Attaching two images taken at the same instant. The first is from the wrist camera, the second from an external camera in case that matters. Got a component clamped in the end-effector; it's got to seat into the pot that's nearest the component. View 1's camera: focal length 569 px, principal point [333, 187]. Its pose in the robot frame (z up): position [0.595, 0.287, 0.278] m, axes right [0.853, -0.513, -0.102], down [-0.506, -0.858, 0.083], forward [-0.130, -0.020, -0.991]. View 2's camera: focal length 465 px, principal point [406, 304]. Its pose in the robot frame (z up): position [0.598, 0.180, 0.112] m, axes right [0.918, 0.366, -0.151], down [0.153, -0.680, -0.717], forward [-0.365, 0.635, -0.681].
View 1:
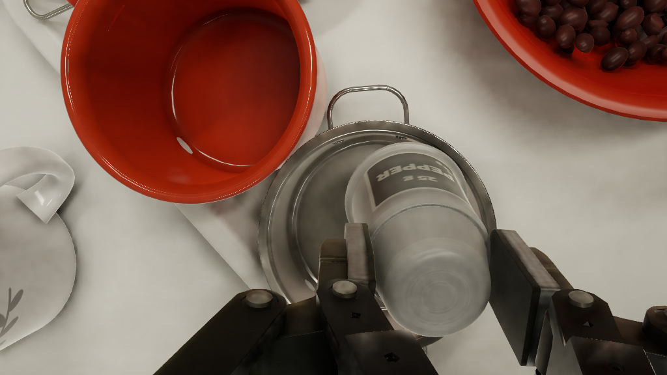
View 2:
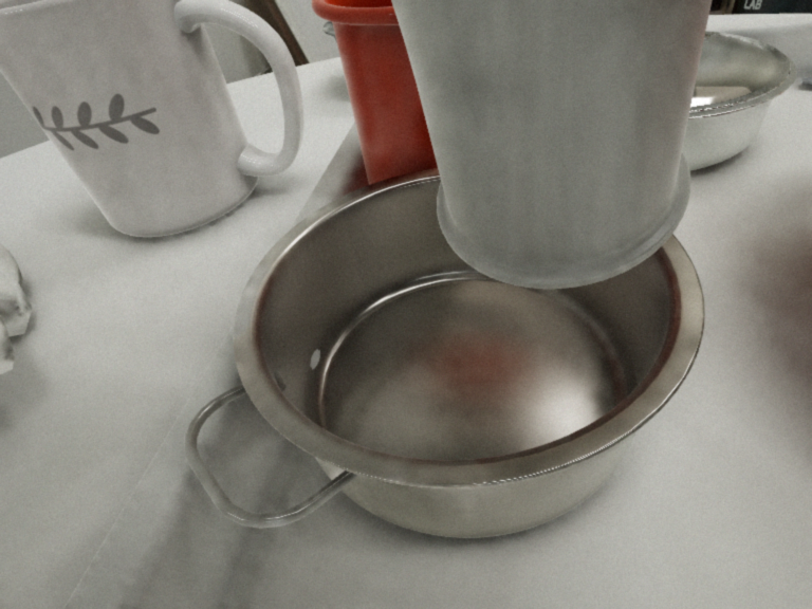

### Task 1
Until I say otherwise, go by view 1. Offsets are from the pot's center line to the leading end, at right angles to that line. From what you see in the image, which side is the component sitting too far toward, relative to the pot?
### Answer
The right

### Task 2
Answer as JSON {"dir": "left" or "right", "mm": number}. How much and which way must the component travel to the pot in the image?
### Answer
{"dir": "left", "mm": 11.9}

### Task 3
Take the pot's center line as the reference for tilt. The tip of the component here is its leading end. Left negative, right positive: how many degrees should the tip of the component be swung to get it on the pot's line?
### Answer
5.9°

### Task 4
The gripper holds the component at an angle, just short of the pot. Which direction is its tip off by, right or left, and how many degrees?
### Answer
Left, 5.9 degrees

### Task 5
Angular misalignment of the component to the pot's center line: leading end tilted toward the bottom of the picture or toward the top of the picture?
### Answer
up

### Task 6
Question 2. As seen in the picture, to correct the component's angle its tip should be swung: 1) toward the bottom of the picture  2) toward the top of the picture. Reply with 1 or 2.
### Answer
1

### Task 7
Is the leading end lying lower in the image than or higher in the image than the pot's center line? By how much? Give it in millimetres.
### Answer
18.4 mm higher
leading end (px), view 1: [405, 200]
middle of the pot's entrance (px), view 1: [375, 240]
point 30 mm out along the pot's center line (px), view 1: [372, 254]
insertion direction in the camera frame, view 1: [0.10, -0.08, 0.99]
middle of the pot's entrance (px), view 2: [450, 271]
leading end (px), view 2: [553, 192]
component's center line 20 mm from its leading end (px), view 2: [549, 106]
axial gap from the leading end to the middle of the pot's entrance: 15.7 mm
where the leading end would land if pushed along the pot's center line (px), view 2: [548, 255]
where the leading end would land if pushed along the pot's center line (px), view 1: [404, 195]
